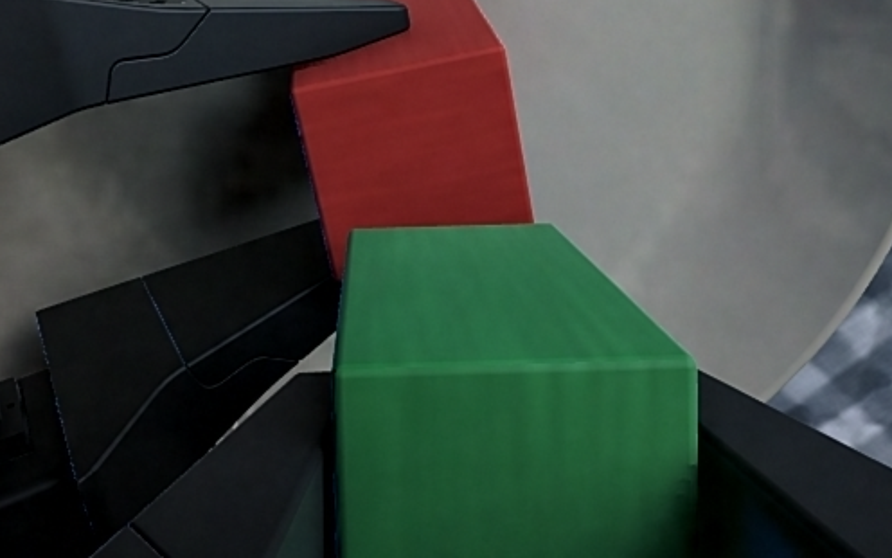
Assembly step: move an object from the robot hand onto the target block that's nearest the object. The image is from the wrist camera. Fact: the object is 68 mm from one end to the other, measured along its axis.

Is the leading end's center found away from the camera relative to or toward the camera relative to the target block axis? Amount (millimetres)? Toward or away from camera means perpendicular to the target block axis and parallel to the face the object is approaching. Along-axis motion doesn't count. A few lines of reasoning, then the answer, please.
Leading end at (454, 329), target block at (417, 169)
Gap along the axis ≈ 22.4 mm
Pushed straight on, it lands at (437, 256)
Its miss has a component of 89.1 px away from the camera
Scale that way ≈ 6.08 px/mm
Offset = 89.1 / 6.08 = 14.7 mm
Answer: 14.7 mm away
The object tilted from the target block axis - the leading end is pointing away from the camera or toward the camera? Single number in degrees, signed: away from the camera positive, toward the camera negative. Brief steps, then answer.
If it were straight, the object would be seen about 30° from end-on
It's seen about 14° from end-on
Its rear end leans 30 - 14 = 16° toward the camera, so its leading end points away from the camera
Answer: 16
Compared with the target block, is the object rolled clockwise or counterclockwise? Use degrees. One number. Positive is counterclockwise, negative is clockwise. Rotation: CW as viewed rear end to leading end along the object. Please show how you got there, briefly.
Across its leading end, its midline runs from (350, 332) to (557, 326)
Matched to the target block, that would run from (352, 350) to (555, 308)
So it's rolled about 10° clockwise
Answer: -10
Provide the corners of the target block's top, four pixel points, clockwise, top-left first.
(287, 89), (506, 44), (539, 244), (333, 286)
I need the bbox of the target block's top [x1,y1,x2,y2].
[287, 44, 539, 286]
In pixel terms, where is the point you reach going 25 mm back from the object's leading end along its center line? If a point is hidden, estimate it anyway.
(470, 382)
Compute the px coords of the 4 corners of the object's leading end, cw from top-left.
(347, 227), (555, 222), (558, 429), (353, 435)
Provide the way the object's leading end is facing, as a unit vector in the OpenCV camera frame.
[-0.01, -0.07, 1.00]
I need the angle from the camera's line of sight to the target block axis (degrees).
22
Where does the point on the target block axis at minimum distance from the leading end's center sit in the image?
(431, 232)
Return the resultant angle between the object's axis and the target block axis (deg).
16
